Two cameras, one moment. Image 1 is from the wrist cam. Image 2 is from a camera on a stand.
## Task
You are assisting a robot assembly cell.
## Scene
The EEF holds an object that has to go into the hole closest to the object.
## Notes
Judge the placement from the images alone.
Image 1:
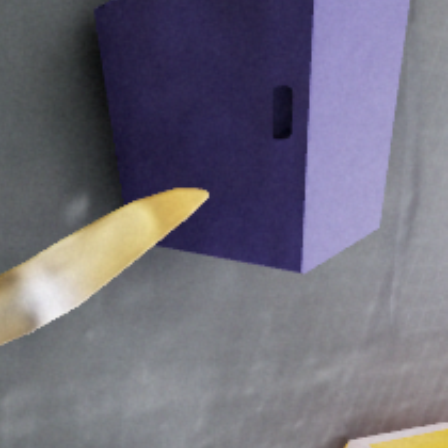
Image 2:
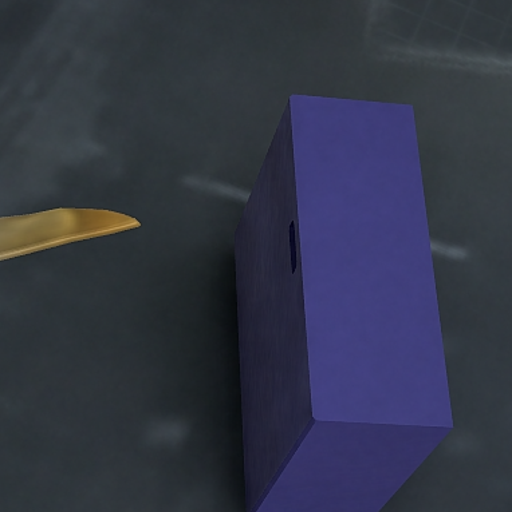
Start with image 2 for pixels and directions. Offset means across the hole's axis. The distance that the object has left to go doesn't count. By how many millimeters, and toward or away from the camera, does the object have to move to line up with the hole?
8.2 mm away from the camera.
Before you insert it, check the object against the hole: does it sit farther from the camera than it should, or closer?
Closer
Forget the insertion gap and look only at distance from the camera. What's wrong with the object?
Too close to the camera.
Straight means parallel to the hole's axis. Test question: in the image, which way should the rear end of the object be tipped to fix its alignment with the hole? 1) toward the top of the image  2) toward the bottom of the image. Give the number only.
1
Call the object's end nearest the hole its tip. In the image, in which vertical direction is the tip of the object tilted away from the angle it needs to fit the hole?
Up
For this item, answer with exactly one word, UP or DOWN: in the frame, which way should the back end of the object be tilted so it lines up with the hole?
UP
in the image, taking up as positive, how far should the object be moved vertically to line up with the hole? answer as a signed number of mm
-2.4 mm
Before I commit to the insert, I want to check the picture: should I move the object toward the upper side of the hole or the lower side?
Move it toward the lower side in the picture.
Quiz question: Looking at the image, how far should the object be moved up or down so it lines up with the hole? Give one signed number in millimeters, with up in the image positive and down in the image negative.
-2.4 mm
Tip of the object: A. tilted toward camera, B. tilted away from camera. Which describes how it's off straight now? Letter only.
A
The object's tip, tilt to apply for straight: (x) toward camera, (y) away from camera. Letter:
y
